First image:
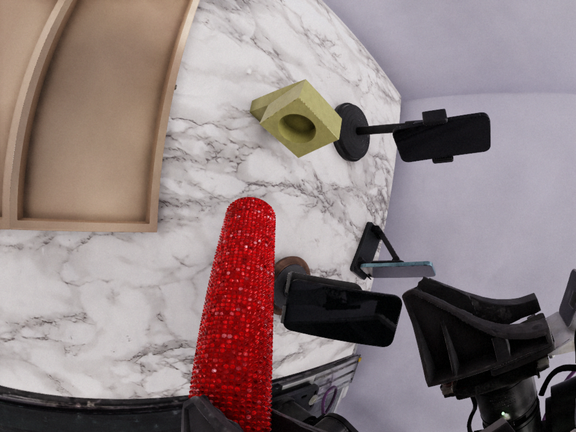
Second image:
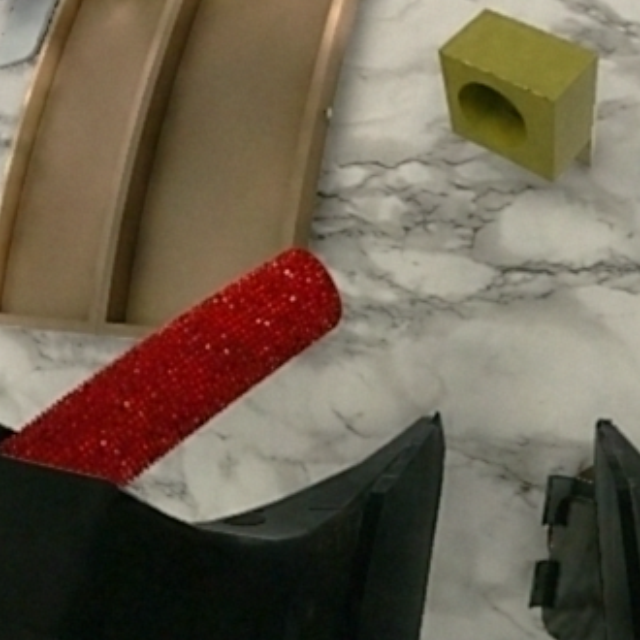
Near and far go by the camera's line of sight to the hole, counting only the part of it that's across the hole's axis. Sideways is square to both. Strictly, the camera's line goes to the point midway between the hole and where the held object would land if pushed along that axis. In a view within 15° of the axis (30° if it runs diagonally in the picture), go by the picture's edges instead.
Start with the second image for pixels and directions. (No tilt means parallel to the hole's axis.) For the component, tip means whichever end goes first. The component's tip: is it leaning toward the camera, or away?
away
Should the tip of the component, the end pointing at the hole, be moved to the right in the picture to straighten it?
No
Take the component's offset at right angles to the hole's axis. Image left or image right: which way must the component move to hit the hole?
Image right
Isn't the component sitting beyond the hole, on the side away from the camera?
Yes
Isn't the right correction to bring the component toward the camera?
Yes
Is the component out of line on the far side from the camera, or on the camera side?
On the far side from the camera, 11.6 mm.
